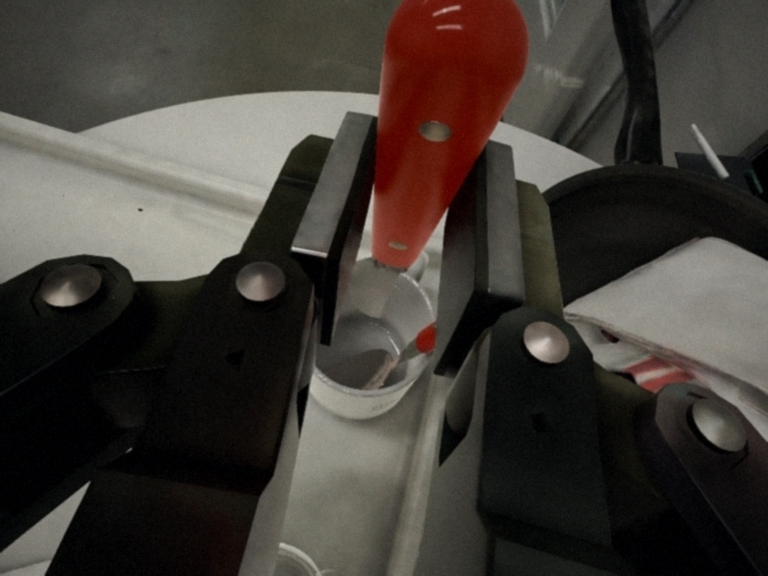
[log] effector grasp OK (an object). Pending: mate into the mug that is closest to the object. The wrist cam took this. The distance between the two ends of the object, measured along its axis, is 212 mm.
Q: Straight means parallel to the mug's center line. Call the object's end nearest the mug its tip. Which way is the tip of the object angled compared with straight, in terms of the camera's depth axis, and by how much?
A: Away from the camera, 11°
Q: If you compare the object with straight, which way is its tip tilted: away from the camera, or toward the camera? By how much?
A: Away from the camera, 11 degrees
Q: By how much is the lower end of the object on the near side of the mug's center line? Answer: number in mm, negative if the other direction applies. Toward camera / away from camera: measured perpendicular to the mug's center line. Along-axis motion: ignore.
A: -0.7
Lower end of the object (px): (370, 315)
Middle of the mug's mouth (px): (367, 323)
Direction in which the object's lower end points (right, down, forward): [-0.07, 0.22, 0.97]
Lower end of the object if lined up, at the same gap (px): (369, 316)
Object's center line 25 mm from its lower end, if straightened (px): (374, 298)
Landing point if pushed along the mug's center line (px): (368, 322)
